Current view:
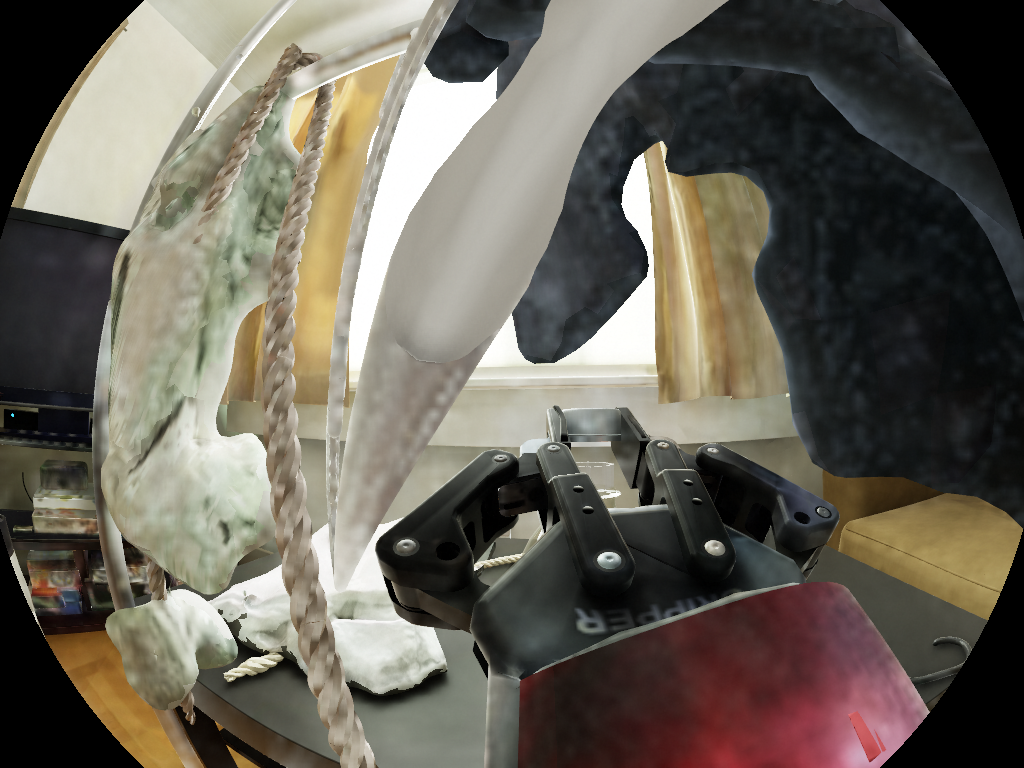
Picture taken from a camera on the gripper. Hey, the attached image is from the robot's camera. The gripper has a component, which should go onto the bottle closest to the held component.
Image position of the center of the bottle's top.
(588, 464)

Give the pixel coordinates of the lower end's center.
(590, 441)

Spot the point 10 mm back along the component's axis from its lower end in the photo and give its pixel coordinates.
(589, 418)

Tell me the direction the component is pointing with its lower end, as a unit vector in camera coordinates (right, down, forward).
[0.00, 0.99, -0.13]

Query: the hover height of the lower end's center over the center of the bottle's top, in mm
10.8 mm

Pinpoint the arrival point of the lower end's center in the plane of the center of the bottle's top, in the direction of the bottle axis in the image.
(589, 464)
